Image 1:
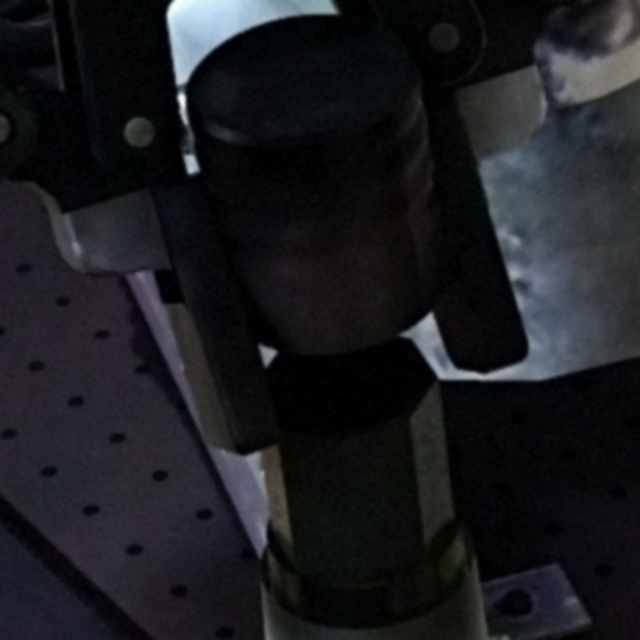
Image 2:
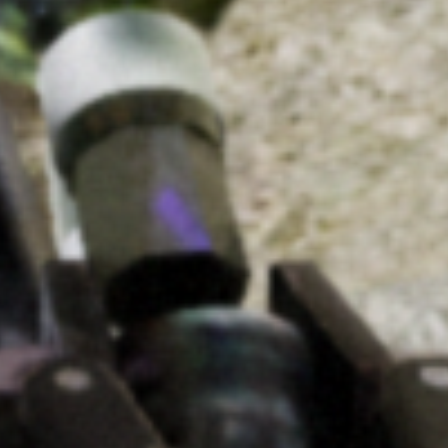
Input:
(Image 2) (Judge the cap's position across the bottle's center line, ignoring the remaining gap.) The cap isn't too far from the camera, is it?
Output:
No, it isn't.

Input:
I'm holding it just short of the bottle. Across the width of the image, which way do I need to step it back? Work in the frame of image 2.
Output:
To the left.

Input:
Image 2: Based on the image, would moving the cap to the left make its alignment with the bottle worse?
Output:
No

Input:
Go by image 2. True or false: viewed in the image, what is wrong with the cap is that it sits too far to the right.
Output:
True

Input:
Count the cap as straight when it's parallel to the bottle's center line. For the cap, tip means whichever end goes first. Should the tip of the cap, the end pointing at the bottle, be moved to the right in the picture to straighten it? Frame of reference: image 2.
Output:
No

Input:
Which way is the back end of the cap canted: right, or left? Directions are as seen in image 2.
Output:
It's canted left.

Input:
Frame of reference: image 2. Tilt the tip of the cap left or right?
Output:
Left
